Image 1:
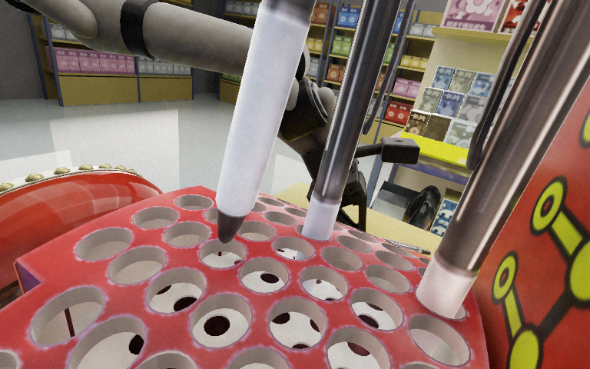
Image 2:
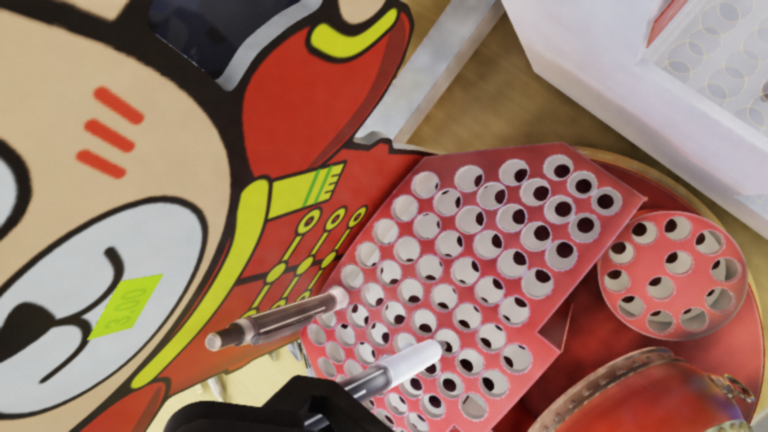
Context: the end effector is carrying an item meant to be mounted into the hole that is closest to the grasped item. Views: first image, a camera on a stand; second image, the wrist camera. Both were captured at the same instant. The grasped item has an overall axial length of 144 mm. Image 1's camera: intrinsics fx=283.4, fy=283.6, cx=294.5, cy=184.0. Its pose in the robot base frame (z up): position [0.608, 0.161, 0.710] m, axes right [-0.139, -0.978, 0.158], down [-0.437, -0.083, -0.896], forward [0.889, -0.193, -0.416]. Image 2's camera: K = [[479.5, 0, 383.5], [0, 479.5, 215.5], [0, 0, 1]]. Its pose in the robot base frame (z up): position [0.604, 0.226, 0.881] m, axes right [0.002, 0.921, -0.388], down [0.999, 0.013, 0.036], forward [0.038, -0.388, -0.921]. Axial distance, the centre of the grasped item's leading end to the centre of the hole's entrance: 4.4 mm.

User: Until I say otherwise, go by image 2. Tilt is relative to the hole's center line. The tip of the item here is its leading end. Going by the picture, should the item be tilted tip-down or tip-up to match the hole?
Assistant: tip-up

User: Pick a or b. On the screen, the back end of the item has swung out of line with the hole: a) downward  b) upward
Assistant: b

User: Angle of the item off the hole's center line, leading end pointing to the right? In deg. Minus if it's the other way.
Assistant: 9

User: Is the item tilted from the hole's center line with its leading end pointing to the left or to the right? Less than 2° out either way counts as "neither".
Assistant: right
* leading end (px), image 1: [224, 241]
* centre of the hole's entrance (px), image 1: [223, 253]
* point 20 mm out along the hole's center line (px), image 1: [227, 191]
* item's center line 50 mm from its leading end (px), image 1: [273, 56]
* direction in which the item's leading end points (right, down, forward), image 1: [-0.31, 0.85, 0.42]
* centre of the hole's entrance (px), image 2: [446, 341]
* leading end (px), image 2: [443, 344]
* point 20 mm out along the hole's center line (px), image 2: [434, 354]
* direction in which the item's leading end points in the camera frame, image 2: [0.52, 0.01, 0.85]
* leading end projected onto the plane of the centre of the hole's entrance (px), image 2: [446, 341]
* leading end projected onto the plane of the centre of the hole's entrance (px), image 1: [223, 253]

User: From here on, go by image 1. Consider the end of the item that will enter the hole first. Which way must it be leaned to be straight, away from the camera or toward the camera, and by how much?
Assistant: Toward the camera, 3°

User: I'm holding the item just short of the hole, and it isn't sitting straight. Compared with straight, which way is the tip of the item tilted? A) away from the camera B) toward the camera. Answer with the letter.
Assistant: A
